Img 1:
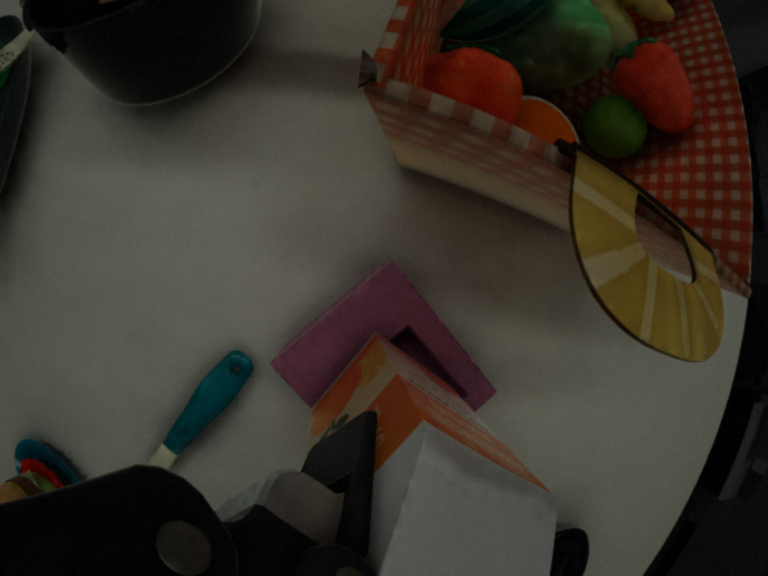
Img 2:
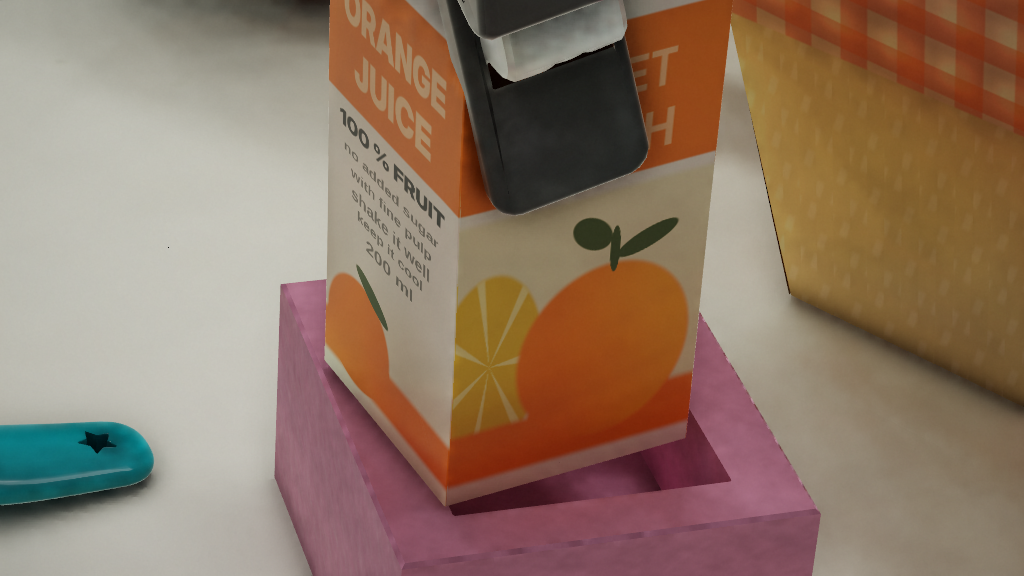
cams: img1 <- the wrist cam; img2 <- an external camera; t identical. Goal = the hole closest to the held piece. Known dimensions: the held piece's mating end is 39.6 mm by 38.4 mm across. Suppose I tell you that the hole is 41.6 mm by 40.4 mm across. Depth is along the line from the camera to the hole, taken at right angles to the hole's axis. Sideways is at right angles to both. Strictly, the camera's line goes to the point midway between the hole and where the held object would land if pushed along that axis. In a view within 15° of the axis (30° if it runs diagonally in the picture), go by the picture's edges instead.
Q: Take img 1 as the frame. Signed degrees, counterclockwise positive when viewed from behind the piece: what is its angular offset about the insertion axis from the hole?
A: +12.0
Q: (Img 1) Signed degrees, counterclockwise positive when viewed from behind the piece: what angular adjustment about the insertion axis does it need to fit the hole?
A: -12.0
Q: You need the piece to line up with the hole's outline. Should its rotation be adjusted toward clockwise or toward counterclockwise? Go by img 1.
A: It should be adjusted toward clockwise.
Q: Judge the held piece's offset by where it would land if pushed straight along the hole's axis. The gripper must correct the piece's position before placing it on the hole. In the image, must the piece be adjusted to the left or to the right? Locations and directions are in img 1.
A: To the right
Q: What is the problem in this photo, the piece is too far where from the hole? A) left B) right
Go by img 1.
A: A
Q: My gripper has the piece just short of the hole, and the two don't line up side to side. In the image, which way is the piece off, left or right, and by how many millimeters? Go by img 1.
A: Left, 7.0 mm
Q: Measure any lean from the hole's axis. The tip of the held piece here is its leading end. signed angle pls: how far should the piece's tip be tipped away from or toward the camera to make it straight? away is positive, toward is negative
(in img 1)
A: +1.6°
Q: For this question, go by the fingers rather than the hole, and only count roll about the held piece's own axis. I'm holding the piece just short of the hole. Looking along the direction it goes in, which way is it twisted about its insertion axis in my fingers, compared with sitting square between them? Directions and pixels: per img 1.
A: Counterclockwise
